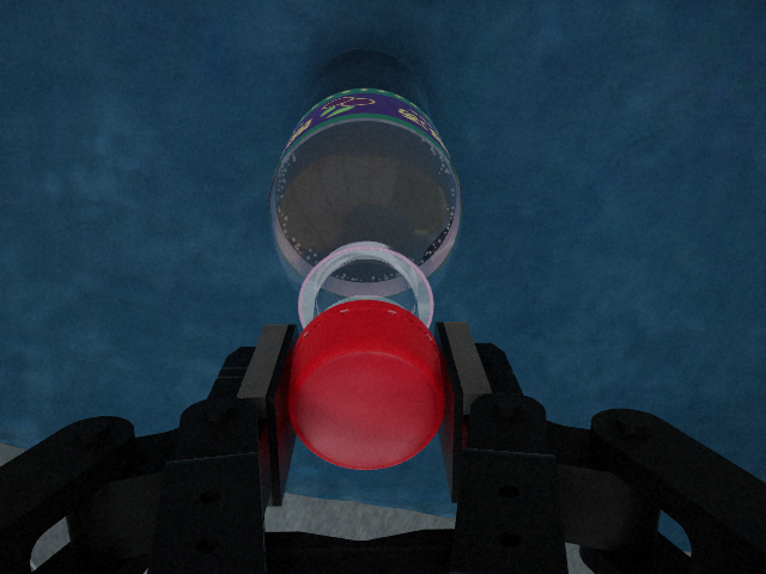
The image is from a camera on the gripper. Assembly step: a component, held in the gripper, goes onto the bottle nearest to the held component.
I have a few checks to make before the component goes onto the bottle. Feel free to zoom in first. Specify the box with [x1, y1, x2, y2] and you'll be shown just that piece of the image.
[260, 220, 490, 450]
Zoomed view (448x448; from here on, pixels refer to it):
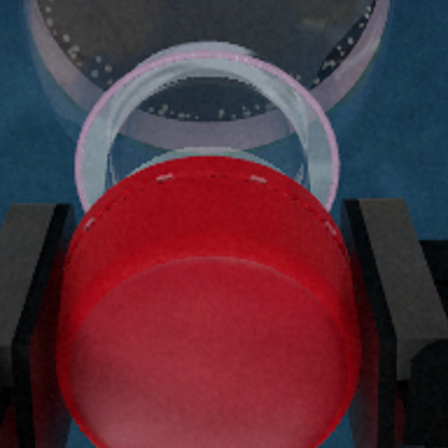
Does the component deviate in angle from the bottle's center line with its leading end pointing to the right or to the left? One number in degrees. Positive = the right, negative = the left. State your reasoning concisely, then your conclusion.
Leading end at (207, 282)
10 mm back along its center line: (208, 335)
If it were straight, that would be at (207, 336)
The difference has a component of 1.2 px to the right
At about 9.93 px/mm, that's 1.2 / 9.93 = 0.1 mm
Its back end leans asin(0.1 / 10) = 1° that way, so its leading end points to the left
Answer: -1
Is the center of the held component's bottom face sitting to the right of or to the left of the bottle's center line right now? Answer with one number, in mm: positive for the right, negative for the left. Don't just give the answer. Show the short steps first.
Leading end at (207, 282), bottle at (207, 241)
Gap along the axis ≈ 11.3 mm
Pushed straight on, it lands at (207, 227)
Its miss has a component of 0.1 px to the left
Scale that way ≈ 8.74 px/mm
Offset = 0.1 / 8.74 = 0.0 mm
Answer: 0.0
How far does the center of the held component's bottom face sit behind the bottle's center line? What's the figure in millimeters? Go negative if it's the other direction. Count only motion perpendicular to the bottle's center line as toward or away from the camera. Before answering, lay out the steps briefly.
Leading end at (207, 282), bottle at (207, 241)
Gap along the axis ≈ 11.3 mm
Pushed straight on, it lands at (207, 227)
Its miss has a component of 13.7 px toward the viewer
Scale that way ≈ 7.51 px/mm
Offset = 13.7 / 7.51 = 1.8 mm
Answer: -1.8
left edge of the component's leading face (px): (63, 282)
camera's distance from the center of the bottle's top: 16.3 cm
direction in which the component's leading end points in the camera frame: [-0.03, -0.44, 0.90]
